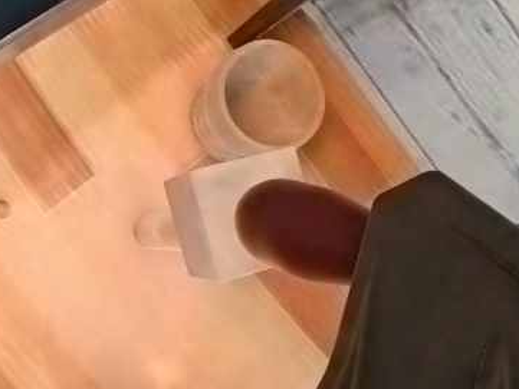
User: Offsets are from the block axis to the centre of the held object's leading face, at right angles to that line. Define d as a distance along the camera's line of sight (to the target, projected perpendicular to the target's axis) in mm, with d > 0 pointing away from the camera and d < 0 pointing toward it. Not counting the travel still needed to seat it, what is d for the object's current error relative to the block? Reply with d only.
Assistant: -4.4

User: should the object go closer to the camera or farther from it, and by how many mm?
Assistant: farther from the camera, 4.4 mm

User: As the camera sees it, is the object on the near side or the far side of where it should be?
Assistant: the near side

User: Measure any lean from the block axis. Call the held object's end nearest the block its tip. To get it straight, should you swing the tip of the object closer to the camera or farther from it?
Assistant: farther

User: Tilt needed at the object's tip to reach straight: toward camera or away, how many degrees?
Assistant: Away, 4°

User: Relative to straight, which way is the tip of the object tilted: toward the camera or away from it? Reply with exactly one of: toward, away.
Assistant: toward

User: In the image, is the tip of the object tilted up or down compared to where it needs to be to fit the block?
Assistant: up

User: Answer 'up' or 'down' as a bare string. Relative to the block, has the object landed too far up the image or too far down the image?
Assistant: down
